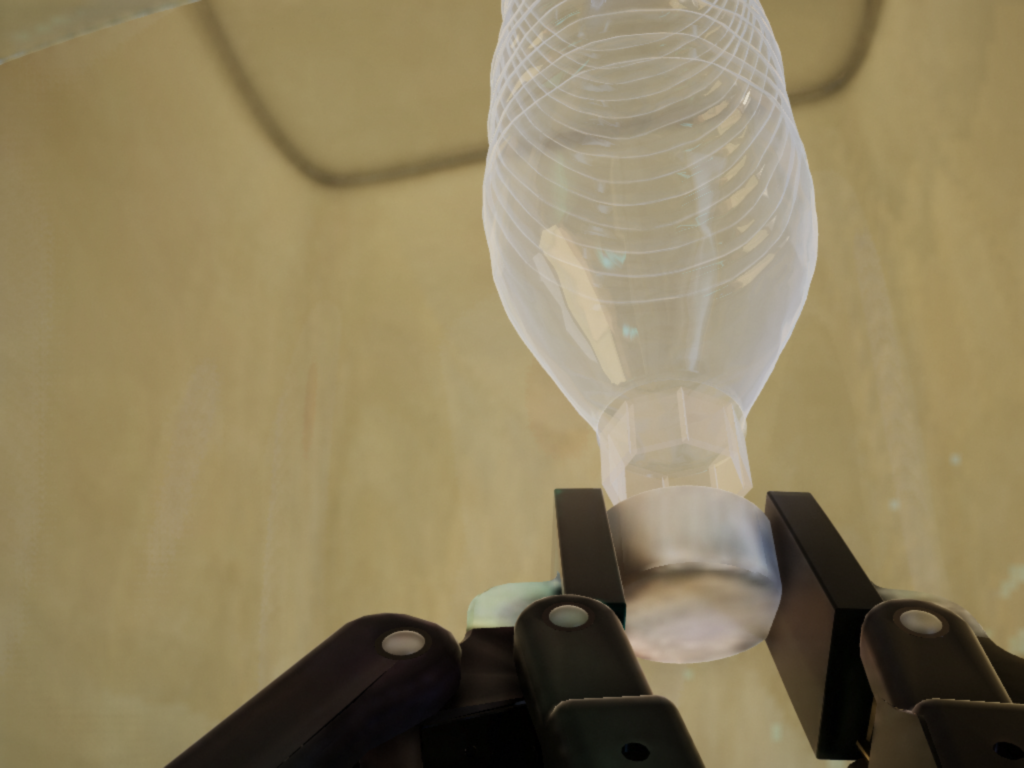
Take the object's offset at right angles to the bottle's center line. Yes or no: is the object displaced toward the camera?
No

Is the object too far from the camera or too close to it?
Too far from the camera, by 4.4 mm.

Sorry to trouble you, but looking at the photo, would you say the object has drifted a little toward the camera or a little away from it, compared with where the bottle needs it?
away
